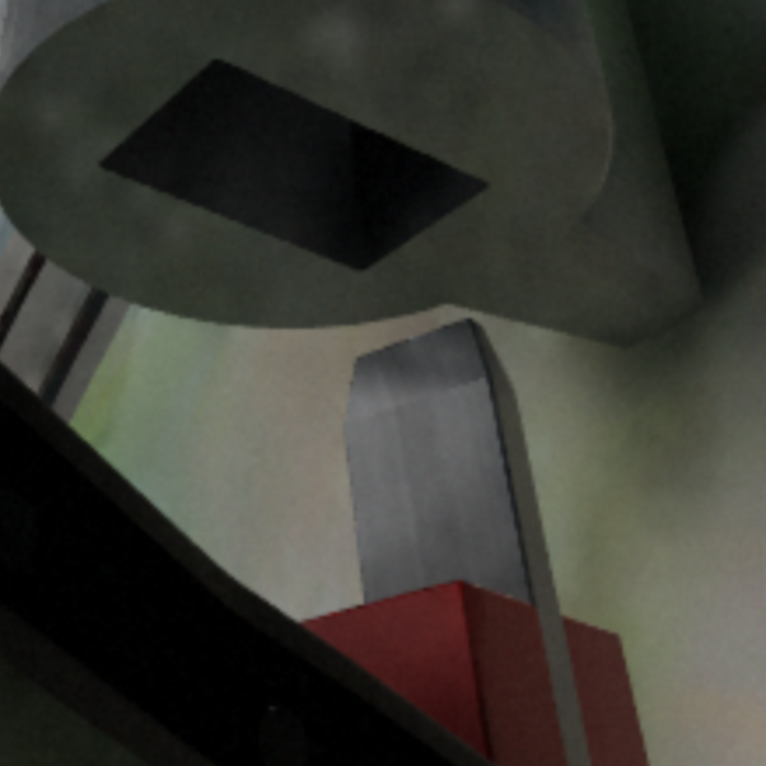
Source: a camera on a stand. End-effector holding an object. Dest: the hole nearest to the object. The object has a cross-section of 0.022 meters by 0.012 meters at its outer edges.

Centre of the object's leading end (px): (417, 339)
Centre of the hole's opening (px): (296, 175)
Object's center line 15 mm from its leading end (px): (452, 560)
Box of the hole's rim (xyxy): [96, 57, 492, 272]
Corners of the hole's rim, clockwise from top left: (96, 165), (216, 57), (492, 184), (361, 272)
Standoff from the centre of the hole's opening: 11.0 mm
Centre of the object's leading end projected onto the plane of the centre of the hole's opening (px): (405, 210)
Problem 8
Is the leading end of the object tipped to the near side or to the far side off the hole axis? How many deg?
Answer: 6 degrees to the near side
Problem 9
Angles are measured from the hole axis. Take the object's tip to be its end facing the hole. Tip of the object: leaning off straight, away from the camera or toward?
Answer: Toward
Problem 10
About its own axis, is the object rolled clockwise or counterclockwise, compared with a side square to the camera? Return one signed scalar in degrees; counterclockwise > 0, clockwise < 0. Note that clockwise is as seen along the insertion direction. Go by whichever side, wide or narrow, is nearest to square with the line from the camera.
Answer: 27
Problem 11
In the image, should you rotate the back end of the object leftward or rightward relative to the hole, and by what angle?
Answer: Leftward, 4°
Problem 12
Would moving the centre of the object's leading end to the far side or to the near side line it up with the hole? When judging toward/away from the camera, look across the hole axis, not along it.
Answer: Near side
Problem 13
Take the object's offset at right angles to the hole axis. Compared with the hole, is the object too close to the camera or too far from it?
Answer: Too far
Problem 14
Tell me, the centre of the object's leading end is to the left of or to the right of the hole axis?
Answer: Right
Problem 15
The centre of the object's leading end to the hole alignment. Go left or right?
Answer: Left
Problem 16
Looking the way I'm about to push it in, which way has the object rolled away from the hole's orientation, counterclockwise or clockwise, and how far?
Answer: Clockwise, 18°.
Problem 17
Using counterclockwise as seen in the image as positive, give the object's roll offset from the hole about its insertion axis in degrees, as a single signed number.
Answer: -18
